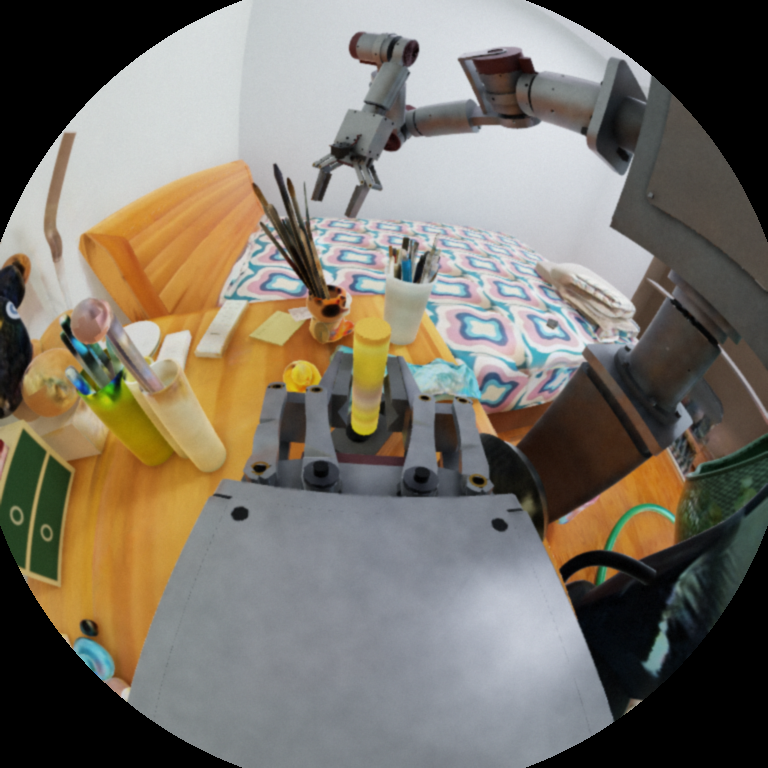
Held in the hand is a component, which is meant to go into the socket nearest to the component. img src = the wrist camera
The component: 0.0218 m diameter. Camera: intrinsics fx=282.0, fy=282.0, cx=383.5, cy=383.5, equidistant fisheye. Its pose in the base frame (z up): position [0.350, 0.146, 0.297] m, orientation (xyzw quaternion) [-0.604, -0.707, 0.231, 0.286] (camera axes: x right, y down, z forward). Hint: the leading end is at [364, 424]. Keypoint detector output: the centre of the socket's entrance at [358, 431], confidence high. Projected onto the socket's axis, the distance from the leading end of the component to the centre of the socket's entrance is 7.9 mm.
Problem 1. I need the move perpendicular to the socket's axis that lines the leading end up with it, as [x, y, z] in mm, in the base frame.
[3.1, -3.9, 0.0]
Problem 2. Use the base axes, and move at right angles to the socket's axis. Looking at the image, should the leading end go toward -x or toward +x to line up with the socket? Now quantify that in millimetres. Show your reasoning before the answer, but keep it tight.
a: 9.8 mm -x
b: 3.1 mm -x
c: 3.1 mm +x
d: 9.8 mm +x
Move to the right ≈ -4.1 mm, along [-0.06, 1.00, 0.00]
Move away from the viewer ≈ -2.9 mm, along [-1.00, -0.06, 0.00]
x: -4.1 × -0.06 + -2.9 × -1.0 = 3.1 mm
Final answer: c
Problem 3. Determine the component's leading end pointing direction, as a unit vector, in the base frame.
[-0.02, 0.02, -1.00]
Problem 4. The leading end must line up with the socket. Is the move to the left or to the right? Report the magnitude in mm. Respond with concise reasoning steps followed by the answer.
Leading end at [364, 424], socket at [358, 431]
Gap along the axis ≈ 7.9 mm
Pushed straight in, it lands at [363, 429]
Its miss has a component of 4.7 px to the right
Scale that way ≈ 1.13 px/mm
Offset = 4.7 / 1.13 = 4.2 mm
Final answer: left, 4.2 mm
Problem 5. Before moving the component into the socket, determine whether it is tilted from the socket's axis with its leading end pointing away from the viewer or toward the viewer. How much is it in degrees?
away, 1 deg
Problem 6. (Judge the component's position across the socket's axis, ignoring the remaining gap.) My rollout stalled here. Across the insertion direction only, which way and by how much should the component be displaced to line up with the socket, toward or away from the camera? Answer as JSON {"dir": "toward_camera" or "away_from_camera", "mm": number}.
{"dir": "toward_camera", "mm": 2.9}
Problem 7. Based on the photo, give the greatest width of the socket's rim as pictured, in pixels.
26 px
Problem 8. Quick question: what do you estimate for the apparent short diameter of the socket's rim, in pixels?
21 px
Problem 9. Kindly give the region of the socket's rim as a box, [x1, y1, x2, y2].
[345, 421, 371, 442]
